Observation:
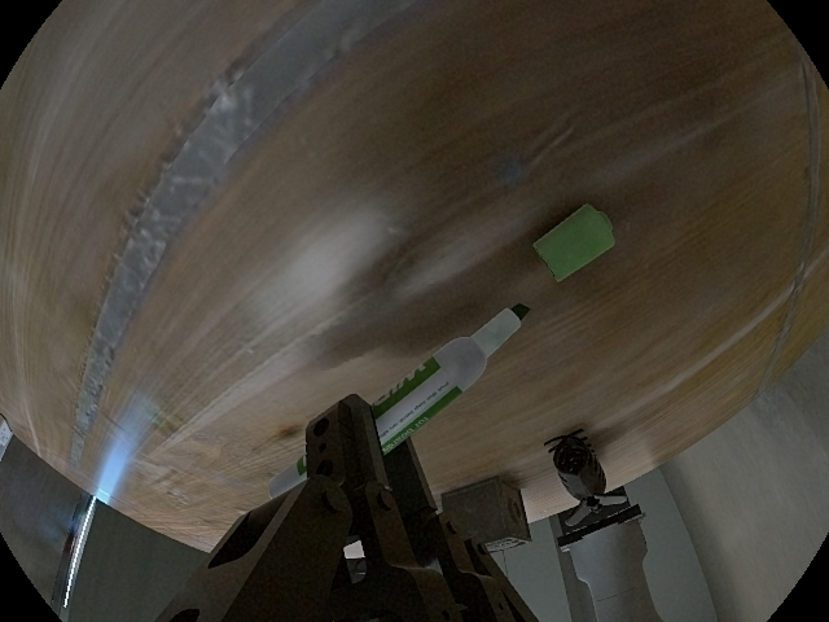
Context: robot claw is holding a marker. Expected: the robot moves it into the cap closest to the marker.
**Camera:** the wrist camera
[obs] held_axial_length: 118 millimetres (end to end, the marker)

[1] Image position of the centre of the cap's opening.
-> (545, 263)

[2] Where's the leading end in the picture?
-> (528, 305)

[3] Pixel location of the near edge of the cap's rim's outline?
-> (546, 261)

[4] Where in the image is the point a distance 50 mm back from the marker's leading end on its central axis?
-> (418, 400)

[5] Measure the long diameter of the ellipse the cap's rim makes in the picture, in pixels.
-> 39 px

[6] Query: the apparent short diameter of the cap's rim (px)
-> 2 px

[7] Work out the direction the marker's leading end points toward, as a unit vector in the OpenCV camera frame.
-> [0.77, -0.64, 0.00]

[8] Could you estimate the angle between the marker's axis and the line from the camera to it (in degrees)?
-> 74°

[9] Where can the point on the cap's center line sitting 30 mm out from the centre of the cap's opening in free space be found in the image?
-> (476, 311)

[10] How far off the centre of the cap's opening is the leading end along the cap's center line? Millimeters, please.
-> 13.2 mm

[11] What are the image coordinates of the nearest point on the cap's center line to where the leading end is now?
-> (514, 284)

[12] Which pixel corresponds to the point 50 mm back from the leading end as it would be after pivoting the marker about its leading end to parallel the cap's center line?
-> (418, 375)

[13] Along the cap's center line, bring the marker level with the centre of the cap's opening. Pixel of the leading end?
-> (559, 284)

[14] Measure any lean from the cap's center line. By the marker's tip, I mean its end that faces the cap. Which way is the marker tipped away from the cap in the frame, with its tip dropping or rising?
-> rising

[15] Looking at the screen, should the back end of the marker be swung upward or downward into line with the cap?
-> upward

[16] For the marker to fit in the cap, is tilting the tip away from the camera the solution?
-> No

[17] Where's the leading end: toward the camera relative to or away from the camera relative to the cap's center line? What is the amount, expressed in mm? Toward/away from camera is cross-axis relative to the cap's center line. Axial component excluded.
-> Hard to tell from this view: somewhere between 15.0 mm toward and 14.0 mm away. A closer look or another angle would help.
